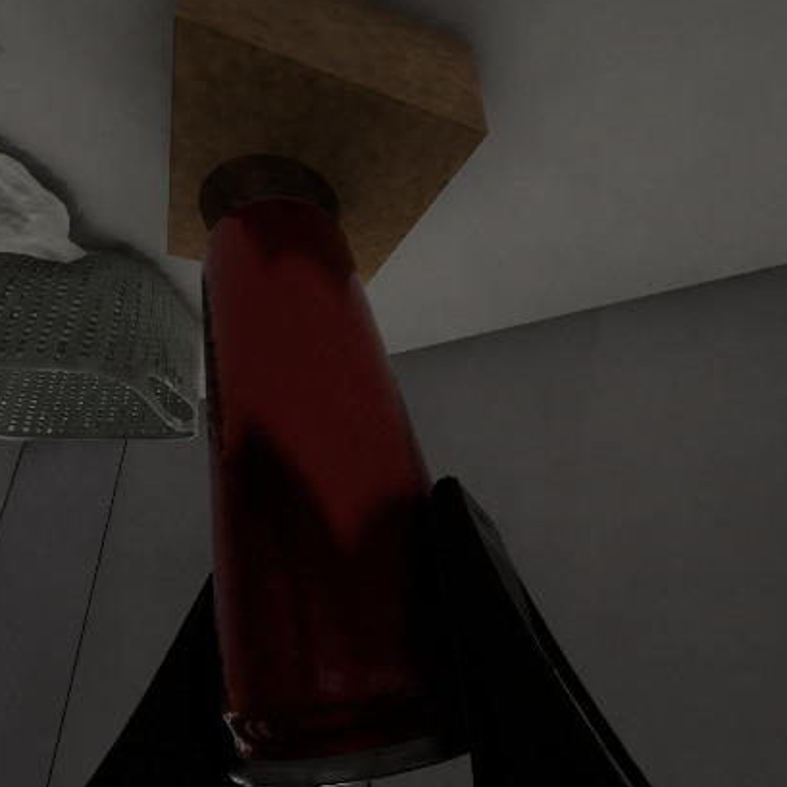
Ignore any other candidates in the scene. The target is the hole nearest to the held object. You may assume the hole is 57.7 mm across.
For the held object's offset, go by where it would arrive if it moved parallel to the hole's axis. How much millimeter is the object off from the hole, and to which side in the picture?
3 mm to the right

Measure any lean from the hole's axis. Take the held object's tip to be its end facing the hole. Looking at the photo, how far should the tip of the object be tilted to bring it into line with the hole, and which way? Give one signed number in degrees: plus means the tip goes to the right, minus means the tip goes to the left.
11°

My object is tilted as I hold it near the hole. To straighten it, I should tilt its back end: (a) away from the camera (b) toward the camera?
a
